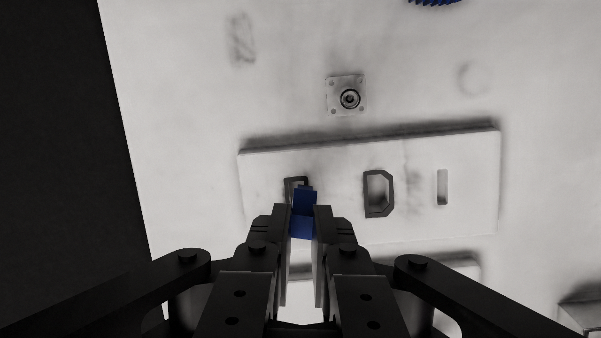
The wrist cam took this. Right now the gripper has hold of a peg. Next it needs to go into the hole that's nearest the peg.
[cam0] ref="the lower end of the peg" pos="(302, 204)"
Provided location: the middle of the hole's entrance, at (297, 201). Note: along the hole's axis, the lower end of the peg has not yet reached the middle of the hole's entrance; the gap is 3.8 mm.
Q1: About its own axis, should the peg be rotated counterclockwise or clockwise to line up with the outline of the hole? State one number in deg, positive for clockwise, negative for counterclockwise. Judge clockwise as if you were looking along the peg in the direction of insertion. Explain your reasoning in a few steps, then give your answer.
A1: Across its leading end, its midline runs from (294, 203) to (309, 205)
Matched to the hole, that would run from (294, 205) to (309, 203)
So it's rolled about 13° clockwise
Final answer: -13
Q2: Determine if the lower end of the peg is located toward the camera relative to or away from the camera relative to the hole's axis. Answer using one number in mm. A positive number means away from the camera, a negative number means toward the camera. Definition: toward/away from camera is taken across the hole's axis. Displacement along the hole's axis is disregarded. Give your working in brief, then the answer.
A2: Leading end at (302, 204), hole at (297, 201)
Gap along the axis ≈ 3.8 mm
Pushed straight in, it lands at (302, 201)
Its miss has a component of 0.1 px away from the camera
Scale that way ≈ 2.07 px/mm
Offset = 0.1 / 2.07 = 0.0 mm
Final answer: 0.0
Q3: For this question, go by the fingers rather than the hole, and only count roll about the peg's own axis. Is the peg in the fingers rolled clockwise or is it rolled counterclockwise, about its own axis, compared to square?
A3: clockwise
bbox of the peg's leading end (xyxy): [292, 184, 312, 224]
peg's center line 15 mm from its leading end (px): (302, 216)
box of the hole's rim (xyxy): [287, 180, 307, 221]
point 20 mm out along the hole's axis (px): (297, 218)
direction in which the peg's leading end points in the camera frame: [0.01, -0.26, 0.97]
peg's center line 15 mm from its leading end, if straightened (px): (302, 217)
